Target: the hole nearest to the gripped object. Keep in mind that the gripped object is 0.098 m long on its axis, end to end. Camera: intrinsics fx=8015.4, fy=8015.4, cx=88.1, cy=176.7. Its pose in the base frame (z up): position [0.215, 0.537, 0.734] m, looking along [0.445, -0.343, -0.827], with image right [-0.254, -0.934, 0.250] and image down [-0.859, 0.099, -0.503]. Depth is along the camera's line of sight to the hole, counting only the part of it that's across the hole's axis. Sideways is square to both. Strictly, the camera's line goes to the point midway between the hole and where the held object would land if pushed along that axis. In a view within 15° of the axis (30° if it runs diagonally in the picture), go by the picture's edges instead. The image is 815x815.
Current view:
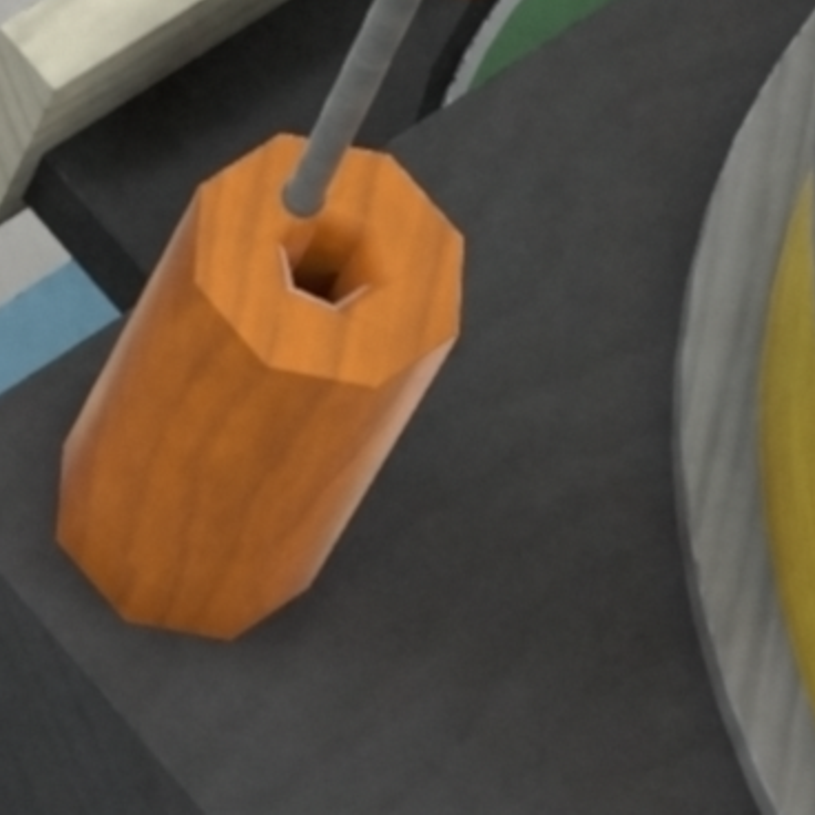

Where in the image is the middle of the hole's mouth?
(329, 259)
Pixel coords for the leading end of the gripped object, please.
(298, 206)
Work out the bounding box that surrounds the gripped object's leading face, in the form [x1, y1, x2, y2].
[276, 186, 320, 226]
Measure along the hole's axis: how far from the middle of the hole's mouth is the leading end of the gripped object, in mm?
14.6 mm
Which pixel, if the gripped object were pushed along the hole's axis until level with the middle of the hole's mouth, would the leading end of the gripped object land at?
(248, 298)
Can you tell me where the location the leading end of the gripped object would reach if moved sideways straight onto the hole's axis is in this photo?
(380, 167)
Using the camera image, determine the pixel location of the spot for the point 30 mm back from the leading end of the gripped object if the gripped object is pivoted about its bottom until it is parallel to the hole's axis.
(407, 5)
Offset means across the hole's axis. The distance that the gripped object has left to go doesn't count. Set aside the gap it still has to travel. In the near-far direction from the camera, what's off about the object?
It's too near the camera.
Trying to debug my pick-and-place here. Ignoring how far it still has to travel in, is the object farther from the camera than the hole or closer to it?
Closer
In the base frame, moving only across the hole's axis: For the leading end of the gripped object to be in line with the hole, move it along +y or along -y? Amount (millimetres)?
-y, 7.7 mm
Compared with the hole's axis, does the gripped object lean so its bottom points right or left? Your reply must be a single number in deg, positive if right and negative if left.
+1
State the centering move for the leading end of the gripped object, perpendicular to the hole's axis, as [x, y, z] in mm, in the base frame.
[2.7, -7.7, 0.0]
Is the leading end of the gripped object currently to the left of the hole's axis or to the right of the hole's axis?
left
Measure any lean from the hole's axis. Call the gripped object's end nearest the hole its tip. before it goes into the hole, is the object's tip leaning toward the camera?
no
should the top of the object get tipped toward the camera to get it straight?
no
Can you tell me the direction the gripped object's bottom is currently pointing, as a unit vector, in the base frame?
[0.05, -0.07, -1.00]
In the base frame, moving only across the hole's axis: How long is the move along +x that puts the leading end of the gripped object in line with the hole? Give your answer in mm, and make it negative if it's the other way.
+2.7
